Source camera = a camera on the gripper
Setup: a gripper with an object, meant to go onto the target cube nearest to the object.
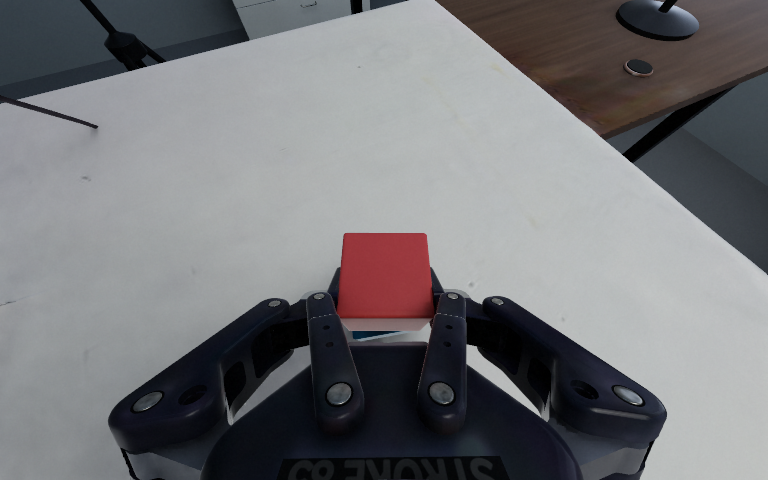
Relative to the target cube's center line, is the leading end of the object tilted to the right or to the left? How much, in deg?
1° left
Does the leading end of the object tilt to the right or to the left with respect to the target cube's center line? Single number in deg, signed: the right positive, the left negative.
-1
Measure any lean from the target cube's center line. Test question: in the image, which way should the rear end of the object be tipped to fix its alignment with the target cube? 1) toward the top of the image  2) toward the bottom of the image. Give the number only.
2
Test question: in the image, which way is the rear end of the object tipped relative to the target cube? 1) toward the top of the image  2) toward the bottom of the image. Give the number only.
1
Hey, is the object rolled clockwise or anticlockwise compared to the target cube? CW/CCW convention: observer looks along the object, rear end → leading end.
Clockwise
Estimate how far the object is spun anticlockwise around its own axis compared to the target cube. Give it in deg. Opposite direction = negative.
-9
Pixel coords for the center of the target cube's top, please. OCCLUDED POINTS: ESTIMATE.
(380, 299)
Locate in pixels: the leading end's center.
(384, 295)
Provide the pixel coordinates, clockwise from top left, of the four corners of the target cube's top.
(346, 274), (405, 264), (419, 328), (352, 339)
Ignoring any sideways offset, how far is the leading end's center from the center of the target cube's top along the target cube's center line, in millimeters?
Hard to tell from nearly end-on: roughly 0 to 18 mm. A look from the side would settle it.
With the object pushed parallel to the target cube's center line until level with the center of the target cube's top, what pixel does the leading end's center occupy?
(384, 298)
